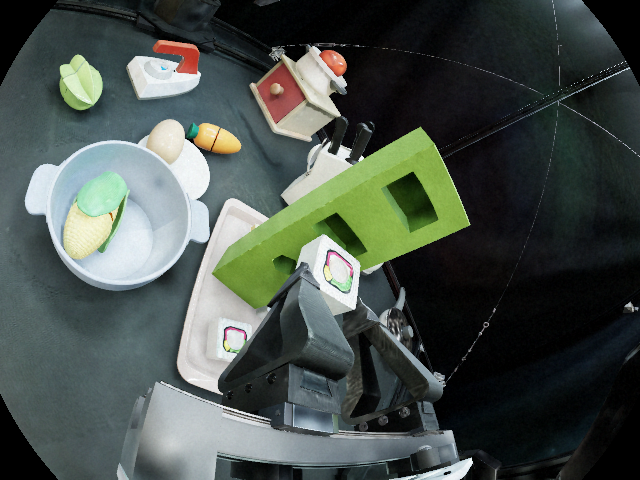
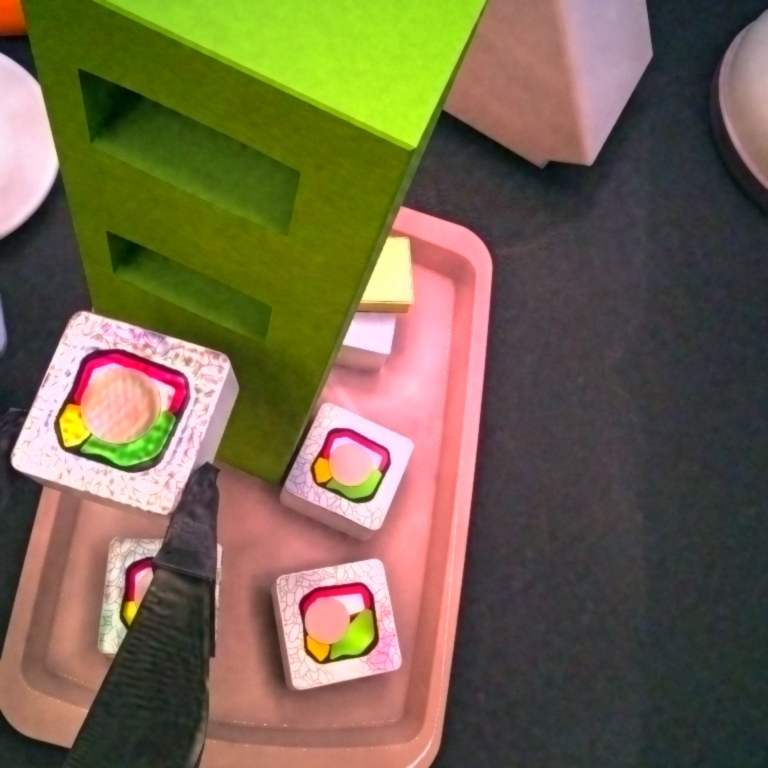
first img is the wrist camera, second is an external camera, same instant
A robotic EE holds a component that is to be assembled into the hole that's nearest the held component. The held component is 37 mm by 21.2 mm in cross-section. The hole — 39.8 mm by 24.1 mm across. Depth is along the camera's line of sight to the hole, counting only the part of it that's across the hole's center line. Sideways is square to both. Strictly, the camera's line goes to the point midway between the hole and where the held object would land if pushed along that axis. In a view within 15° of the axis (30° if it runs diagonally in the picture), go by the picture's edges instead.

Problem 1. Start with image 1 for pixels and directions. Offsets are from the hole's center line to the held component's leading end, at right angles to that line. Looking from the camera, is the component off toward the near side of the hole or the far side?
Far side
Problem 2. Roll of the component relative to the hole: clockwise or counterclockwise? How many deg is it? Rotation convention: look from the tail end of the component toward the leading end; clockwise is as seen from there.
counterclockwise, 7°
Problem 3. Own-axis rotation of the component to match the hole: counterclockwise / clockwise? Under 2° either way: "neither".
clockwise
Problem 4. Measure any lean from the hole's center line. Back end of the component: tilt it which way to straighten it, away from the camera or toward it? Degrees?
Toward the camera, 8°
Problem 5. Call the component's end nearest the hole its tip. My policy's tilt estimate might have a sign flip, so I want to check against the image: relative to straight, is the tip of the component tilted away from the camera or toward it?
The tip is tilted toward the camera.
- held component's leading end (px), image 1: (332, 253)
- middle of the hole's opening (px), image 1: (340, 239)
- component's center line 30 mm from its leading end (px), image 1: (324, 291)
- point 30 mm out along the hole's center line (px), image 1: (334, 269)
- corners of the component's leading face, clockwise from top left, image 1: (303, 245), (323, 232), (360, 262), (339, 271)
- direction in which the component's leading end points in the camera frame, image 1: [0.18, -0.73, 0.66]
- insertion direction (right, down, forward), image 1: [0.18, -0.63, 0.75]
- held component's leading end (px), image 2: (162, 345)
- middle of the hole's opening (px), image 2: (189, 290)
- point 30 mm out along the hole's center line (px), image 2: (127, 401)
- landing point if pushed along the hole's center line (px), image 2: (188, 297)
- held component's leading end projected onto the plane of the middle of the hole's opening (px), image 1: (334, 241)
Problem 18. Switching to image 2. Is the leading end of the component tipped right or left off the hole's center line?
left
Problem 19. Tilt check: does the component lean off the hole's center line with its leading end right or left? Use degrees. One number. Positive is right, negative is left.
-7
